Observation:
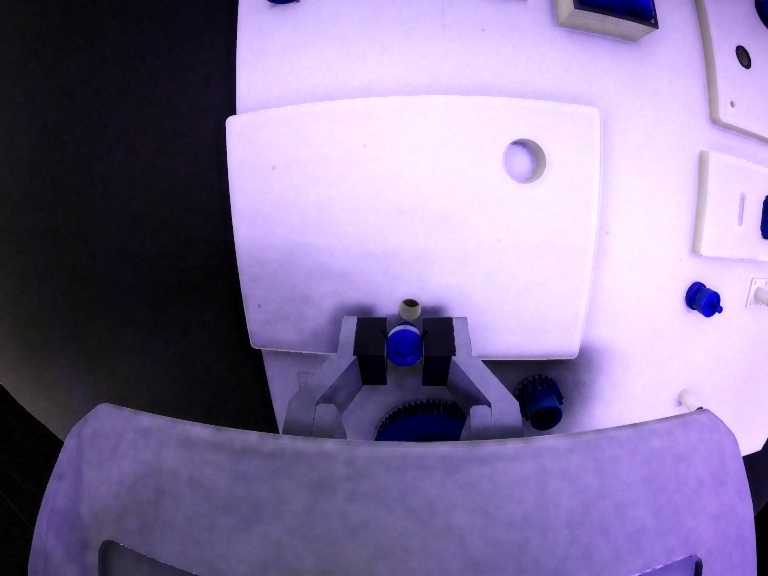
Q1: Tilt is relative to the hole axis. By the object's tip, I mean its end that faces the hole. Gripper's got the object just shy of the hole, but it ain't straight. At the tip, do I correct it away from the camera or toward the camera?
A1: Toward

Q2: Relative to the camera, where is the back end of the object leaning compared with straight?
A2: Toward the camera

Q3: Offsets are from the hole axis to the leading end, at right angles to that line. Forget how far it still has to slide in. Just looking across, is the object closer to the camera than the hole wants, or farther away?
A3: farther away

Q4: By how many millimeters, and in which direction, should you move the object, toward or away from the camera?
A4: 8.8 mm toward the camera

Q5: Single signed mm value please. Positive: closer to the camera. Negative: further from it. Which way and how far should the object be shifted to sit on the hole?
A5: 8.8
